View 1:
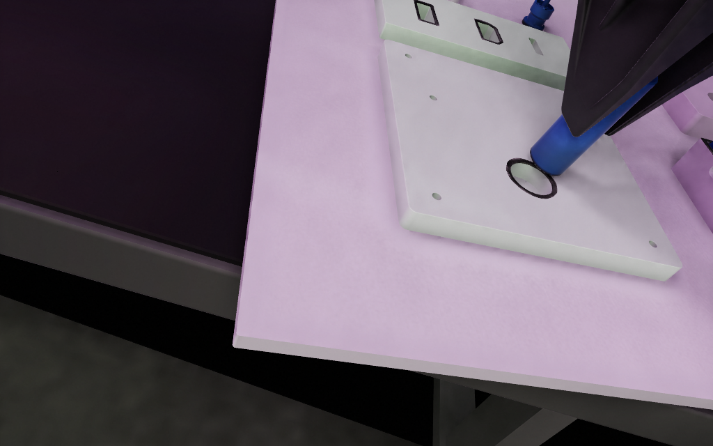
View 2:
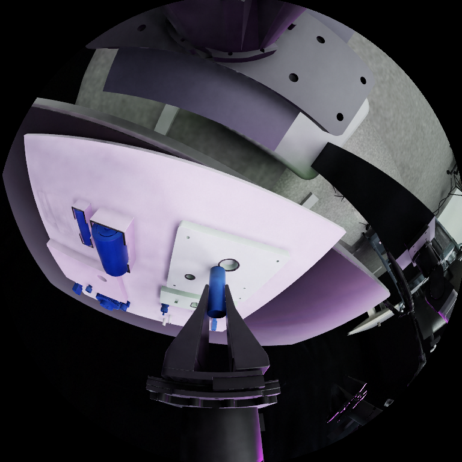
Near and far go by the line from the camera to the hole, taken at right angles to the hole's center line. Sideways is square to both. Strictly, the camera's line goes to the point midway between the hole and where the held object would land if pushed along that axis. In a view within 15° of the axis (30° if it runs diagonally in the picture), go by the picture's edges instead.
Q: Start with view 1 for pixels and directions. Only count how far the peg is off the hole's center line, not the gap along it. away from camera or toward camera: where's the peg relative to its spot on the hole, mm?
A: away from camera, 13 mm
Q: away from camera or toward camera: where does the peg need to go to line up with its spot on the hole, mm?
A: toward camera, 13 mm
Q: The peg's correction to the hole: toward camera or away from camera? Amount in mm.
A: Toward camera, 13 mm.
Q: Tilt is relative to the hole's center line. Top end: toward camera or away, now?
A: toward
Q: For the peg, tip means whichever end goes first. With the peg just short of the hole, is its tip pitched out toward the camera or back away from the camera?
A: Back away from the camera
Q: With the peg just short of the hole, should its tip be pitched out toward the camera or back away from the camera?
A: Out toward the camera
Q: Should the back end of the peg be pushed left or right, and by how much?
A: Left, 6°
